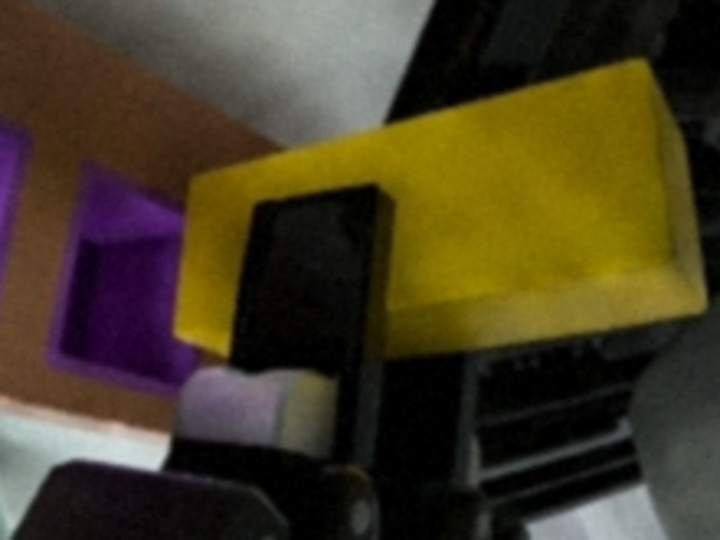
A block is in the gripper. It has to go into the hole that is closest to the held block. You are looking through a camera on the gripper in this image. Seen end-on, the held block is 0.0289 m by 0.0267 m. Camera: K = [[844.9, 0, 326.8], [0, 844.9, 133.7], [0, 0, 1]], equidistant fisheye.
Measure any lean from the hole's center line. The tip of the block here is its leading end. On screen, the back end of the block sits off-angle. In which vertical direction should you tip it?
Down
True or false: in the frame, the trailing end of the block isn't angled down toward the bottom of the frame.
True
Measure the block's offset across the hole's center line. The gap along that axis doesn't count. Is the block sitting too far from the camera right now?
Yes
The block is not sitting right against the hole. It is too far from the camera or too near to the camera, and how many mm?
Too far from the camera, by 14.4 mm.
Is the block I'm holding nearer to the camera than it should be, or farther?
It's farther than it should be.
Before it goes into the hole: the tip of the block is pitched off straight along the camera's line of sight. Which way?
Toward the lens
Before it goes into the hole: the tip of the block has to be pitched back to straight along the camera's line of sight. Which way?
Away from the lens
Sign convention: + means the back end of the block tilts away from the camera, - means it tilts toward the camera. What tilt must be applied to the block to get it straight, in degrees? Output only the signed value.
-6.6
